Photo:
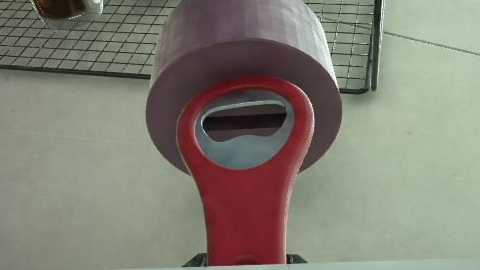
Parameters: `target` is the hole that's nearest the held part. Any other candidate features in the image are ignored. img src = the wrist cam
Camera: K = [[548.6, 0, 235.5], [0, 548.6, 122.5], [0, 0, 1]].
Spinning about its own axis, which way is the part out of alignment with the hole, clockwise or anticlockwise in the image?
It's out anticlockwise.
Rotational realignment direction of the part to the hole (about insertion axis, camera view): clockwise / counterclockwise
clockwise
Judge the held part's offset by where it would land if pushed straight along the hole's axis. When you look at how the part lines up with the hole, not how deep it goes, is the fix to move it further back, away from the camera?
Yes
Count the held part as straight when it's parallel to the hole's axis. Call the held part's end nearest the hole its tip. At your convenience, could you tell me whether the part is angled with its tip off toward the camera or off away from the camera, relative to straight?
Toward
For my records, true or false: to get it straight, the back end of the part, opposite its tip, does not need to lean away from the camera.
True
